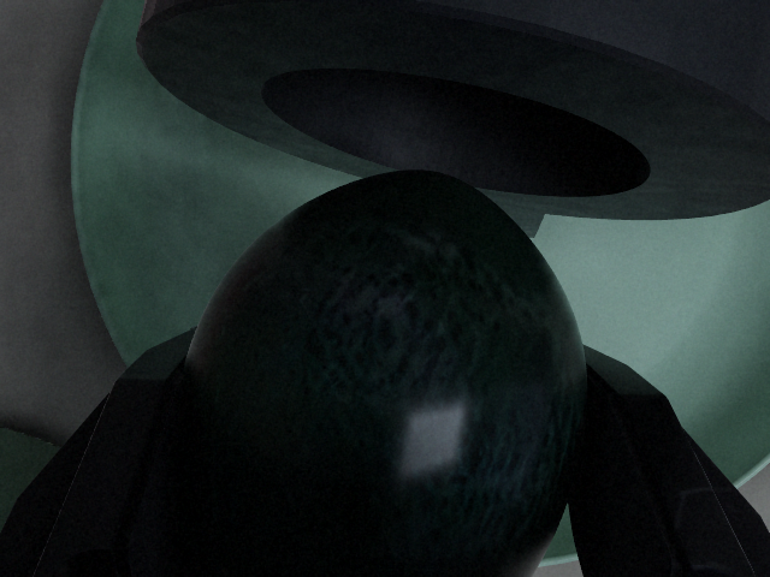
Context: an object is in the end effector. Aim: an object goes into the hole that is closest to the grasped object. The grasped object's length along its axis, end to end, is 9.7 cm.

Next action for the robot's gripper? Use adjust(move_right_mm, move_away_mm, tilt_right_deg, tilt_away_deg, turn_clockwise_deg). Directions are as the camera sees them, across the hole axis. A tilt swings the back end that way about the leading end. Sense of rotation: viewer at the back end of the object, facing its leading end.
adjust(0.7, 9.2, 2, -11, 0)
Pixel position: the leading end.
(440, 172)
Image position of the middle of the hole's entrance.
(451, 144)
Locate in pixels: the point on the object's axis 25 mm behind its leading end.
(397, 343)
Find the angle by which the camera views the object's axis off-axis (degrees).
89.0
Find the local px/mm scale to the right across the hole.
6.6
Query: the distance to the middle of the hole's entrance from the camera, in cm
11.6 cm
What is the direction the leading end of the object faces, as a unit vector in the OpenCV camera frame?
[0.24, -0.96, -0.15]
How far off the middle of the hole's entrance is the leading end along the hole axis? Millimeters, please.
6.5 mm
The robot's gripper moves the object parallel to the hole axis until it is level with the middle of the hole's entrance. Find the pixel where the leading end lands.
(450, 127)
